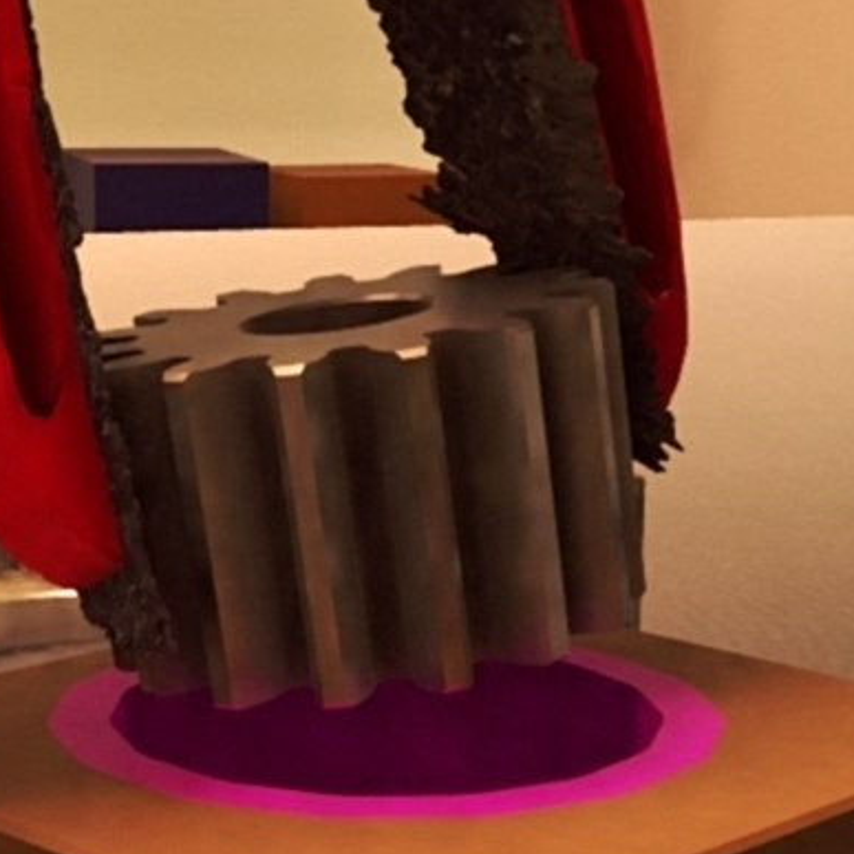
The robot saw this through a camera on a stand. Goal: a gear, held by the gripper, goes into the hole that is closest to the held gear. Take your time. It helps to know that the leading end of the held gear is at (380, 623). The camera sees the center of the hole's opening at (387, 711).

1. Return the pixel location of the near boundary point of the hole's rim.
(387, 797)
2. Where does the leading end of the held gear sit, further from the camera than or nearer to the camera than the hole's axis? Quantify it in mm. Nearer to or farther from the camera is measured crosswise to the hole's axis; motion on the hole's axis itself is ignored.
0.2 mm further
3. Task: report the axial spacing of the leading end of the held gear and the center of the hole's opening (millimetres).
7.3
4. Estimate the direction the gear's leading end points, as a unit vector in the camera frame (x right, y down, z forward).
[0.13, 0.95, 0.28]
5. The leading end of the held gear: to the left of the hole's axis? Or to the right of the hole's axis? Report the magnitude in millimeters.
0.6 mm left
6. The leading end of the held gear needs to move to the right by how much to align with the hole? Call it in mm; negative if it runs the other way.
0.6
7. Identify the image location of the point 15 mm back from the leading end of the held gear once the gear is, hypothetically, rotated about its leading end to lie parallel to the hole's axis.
(382, 436)
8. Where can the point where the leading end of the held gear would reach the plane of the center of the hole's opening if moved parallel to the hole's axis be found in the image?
(379, 711)
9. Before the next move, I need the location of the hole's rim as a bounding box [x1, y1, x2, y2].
[111, 642, 660, 795]
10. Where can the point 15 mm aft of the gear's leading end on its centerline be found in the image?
(355, 439)
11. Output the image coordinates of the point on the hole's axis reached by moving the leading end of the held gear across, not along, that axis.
(388, 623)
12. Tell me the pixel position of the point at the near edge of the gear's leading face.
(380, 705)
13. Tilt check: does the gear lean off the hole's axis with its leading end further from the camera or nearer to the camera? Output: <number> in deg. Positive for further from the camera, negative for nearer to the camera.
2
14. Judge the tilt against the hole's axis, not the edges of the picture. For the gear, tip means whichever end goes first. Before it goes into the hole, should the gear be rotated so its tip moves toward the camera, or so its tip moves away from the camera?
It should be rotated so its tip moves toward the camera.
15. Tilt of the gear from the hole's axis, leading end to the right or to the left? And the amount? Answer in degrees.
8 deg right
